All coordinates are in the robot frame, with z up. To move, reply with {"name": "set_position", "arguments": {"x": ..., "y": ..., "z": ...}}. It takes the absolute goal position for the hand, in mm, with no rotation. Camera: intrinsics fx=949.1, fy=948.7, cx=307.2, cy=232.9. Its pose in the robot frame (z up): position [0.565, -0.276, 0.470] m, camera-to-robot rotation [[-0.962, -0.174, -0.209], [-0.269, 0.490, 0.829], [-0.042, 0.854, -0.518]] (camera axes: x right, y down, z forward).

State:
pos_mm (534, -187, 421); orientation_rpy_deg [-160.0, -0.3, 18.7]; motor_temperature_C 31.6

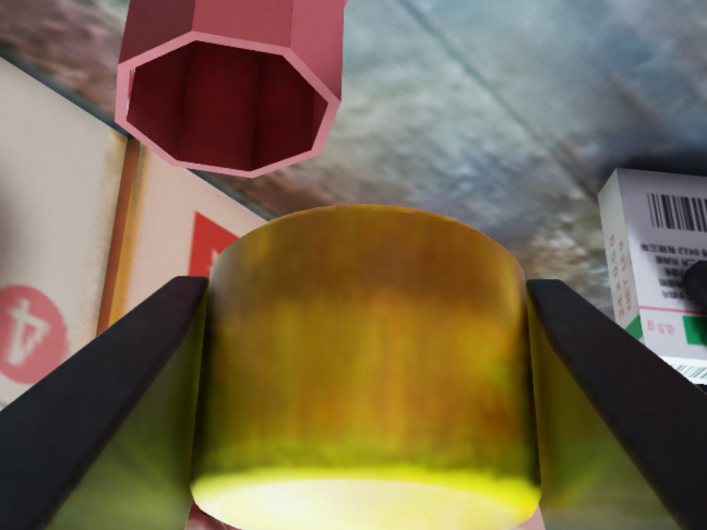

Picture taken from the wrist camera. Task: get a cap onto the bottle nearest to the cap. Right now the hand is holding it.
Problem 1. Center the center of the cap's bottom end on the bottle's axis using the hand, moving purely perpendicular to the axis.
{"name": "set_position", "arguments": {"x": 551, "y": -182, "z": 421}}
